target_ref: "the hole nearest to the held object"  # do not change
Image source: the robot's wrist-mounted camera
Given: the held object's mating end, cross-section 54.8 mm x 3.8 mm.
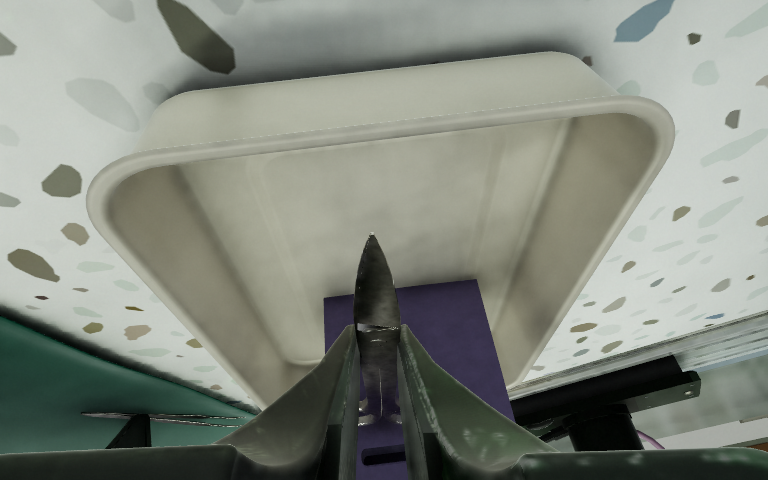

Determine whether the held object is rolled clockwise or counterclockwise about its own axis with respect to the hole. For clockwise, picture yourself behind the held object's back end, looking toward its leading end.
Clockwise

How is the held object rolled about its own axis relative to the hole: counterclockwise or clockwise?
Clockwise

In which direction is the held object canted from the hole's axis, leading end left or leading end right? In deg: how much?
Left, 1°

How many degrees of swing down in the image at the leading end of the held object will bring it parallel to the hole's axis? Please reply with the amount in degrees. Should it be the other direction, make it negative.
0

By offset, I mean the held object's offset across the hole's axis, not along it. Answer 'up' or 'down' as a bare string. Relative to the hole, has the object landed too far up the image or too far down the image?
up

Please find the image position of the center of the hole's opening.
(426, 449)

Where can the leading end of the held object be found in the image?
(382, 422)

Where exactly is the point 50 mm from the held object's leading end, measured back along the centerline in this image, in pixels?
(380, 385)

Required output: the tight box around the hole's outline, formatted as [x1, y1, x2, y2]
[360, 433, 493, 466]

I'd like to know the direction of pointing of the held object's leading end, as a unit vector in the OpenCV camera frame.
[0.01, 0.60, 0.80]

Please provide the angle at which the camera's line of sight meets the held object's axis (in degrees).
14°

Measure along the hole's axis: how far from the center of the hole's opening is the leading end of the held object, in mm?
Hard to tell when looking along the axis: about 0 to 13 mm. A look from the side would help.

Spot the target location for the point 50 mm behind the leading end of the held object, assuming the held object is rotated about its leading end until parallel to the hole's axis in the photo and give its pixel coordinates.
(377, 386)

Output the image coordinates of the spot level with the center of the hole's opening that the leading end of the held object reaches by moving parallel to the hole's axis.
(382, 424)
